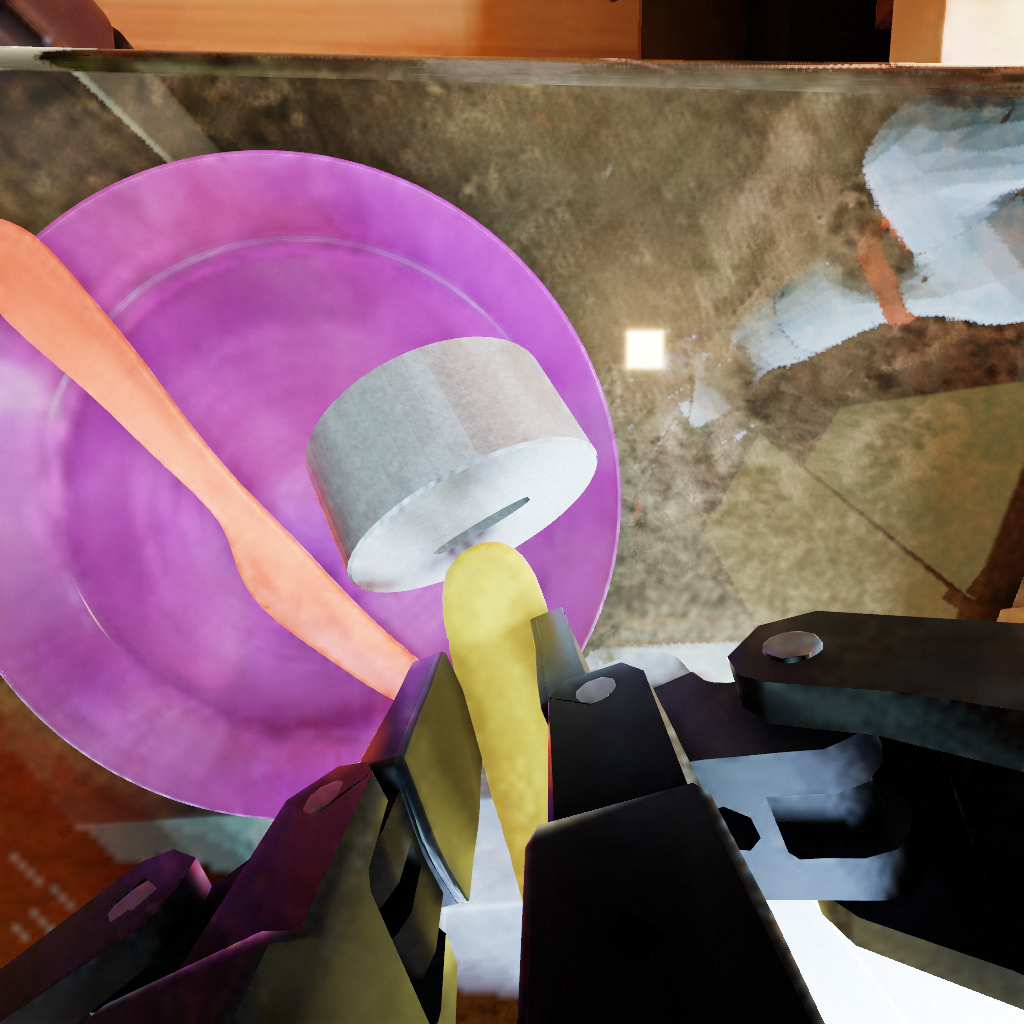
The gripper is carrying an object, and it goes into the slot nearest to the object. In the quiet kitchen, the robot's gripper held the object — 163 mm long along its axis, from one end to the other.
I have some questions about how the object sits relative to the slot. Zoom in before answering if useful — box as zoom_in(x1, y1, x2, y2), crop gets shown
zoom_in(330, 450, 740, 860)
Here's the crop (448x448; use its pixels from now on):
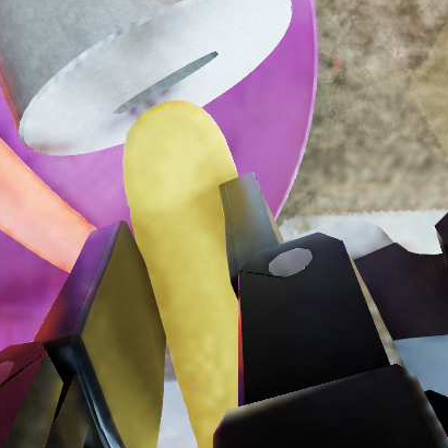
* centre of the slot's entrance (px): (165, 83)
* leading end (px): (159, 103)
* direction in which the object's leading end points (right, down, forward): [-0.29, -0.89, 0.36]
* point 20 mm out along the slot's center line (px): (213, 174)
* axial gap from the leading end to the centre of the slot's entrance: 1.3 mm
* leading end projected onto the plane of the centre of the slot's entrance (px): (156, 98)

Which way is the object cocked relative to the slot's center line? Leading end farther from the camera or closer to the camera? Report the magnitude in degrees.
farther, 1°

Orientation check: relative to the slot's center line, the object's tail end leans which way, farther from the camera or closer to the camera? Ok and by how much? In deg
closer, 1°

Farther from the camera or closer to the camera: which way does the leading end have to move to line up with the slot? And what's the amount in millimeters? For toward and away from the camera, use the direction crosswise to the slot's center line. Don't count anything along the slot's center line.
closer, 5.7 mm

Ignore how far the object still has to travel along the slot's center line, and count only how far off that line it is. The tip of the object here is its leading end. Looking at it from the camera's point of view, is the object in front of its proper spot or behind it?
behind

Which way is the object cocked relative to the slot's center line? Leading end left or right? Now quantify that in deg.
right, 11°

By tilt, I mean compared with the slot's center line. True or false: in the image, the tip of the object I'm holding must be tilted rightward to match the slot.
False

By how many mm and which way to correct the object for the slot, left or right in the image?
3.0 mm right
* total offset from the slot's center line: 6.5 mm
